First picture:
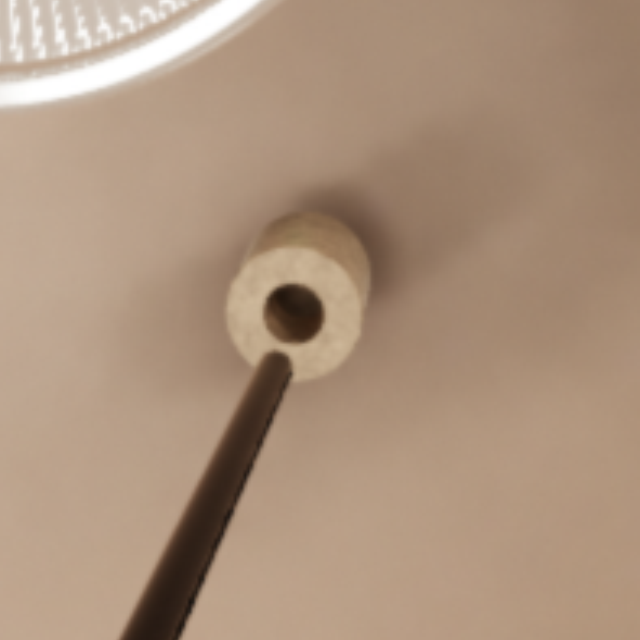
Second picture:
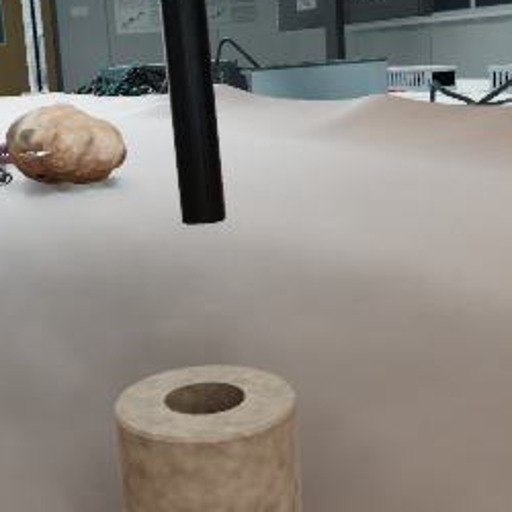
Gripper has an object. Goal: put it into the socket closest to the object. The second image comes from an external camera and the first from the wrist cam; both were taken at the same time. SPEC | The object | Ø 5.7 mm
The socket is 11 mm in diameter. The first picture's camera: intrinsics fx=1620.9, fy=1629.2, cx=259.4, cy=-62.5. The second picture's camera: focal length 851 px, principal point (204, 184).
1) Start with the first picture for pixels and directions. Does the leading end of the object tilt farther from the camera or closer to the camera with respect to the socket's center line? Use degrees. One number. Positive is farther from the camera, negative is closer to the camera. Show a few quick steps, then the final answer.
Leading end at (275, 368)
50 mm back along its center line: (223, 481)
If it were straight, that would be at (234, 490)
The difference has a component of 5.0 px closer to the camera
At about 7.32 px/mm, that's 5.0 / 7.32 = 0.7 mm
Its rear end leans asin(0.7 / 50) = 1° that way, so its leading end points farther from the camera
=> 1
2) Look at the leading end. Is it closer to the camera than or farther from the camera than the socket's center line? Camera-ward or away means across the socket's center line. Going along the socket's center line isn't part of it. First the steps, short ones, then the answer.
The first picture: leading end at (275, 368), socket at (293, 314)
The second picture: leading end at (204, 219), socket at (204, 397)
Let g be the gap along the axis, d the offset away from the first picture's camera, and s the offset to the right in the first picture
s ≈ 0.1 mm
In the first picture it looks 9.0 mm out along the axis: 0.3 g + 0.95 d = 9.0
In the second picture it looks 22.4 mm out along the axis: 0.92 g - 0.18 d + 0.34 s = 22.4
Solving: g = 24.6 mm, d = 1.7 mm
=> farther
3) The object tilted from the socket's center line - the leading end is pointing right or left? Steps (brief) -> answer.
Leading end at (275, 368)
50 mm back along its center line: (223, 481)
If it were straight, that would be at (234, 490)
The difference has a component of 13.6 px left
At about 7.6 px/mm, that's 13.6 / 7.6 = 1.8 mm
Its rear end leans asin(1.8 / 50) = 2° that way, so its leading end points right
=> right
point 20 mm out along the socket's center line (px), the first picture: (281, 349)
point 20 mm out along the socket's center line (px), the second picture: (194, 253)
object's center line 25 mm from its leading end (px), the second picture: (185, 25)
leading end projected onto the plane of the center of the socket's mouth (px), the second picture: (216, 398)
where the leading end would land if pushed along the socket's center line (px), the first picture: (291, 323)
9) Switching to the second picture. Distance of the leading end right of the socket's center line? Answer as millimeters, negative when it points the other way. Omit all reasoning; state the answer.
1.6
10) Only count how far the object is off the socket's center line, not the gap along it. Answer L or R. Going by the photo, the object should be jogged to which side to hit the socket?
L
